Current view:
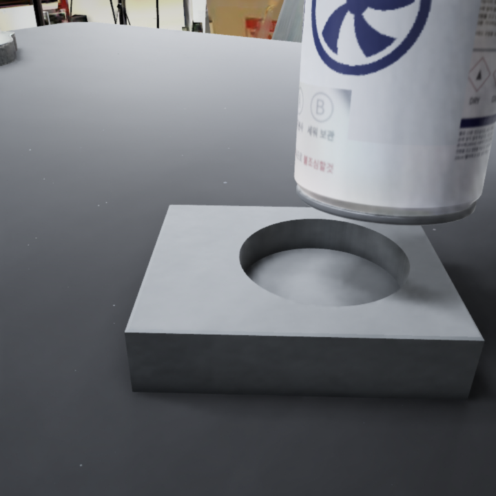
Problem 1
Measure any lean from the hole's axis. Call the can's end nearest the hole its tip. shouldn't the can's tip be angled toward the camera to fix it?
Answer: no
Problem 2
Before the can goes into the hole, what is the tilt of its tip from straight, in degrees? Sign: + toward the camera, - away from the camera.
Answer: +8°
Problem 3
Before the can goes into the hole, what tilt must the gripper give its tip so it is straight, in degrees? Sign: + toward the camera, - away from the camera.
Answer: -8°
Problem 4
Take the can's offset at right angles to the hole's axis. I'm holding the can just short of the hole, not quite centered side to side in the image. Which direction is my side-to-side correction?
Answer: Leftward.
